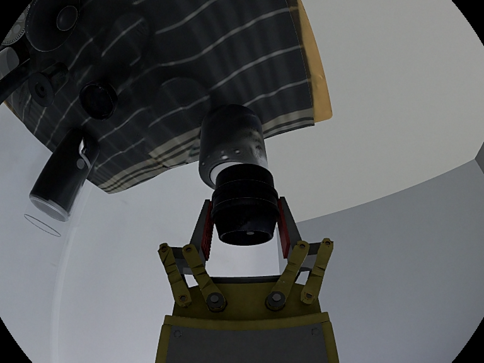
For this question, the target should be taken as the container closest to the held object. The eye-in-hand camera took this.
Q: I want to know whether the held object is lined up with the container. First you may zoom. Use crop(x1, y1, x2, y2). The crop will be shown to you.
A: crop(180, 130, 320, 270)
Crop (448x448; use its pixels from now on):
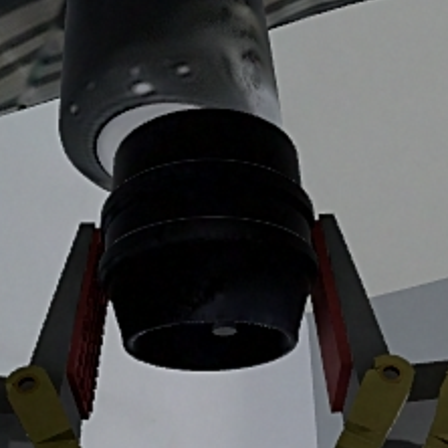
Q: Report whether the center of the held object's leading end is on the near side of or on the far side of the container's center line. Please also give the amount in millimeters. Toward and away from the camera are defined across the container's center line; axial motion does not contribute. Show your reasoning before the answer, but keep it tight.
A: Leading end at (205, 166), container at (170, 153)
Gap along the axis ≈ 9.4 mm
Pushed straight on, it lands at (205, 143)
Its miss has a component of 10.7 px to the near side
Scale that way ≈ 1.83 px/mm
Offset = 10.7 / 1.83 = 5.8 mm
Answer: near side, 5.8 mm
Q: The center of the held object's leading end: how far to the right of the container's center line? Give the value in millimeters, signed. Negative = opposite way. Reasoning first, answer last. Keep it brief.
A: Leading end at (205, 166), container at (170, 153)
Gap along the axis ≈ 9.4 mm
Pushed straight on, it lands at (205, 143)
Its miss has a component of 34.8 px right
Scale that way ≈ 2.98 px/mm
Offset = 34.8 / 2.98 = 11.7 mm
Answer: +11.7
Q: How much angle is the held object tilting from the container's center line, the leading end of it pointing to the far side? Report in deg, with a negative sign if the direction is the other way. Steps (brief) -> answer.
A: If it were straight, the held object would be seen about 54° from end-on
It's seen about 55° from end-on
Its tail end leans 55 - 54 = 1° to the far side, so its leading end points to the near side
Answer: -1
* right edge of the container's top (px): (267, 154)
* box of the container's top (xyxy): [74, 87, 267, 205]
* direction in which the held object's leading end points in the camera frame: [-0.01, -0.82, 0.57]
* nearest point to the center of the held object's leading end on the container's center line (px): (170, 176)
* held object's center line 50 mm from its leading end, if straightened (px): (208, 310)
